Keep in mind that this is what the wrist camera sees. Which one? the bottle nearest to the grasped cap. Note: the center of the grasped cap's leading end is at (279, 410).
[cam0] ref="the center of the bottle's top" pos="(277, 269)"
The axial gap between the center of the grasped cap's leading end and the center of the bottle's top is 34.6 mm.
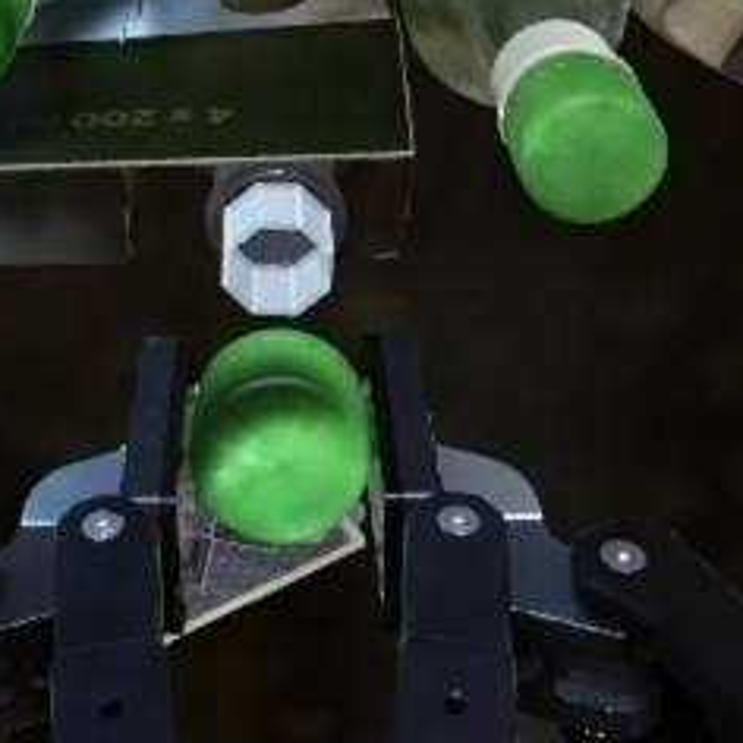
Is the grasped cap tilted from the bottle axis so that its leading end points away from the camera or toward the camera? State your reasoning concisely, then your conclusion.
Leading end at (279, 410)
10 mm back along its center line: (280, 440)
If it were straight, that would be at (281, 457)
The difference has a component of 14.8 px toward the camera
At about 5.54 px/mm, that's 14.8 / 5.54 = 2.7 mm
Its rear end leans asin(2.7 / 10) = 16° that way, so its leading end points away from the camera
Answer: away
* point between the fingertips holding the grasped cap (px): (279, 389)
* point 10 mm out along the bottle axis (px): (278, 303)
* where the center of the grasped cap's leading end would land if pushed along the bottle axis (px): (276, 277)
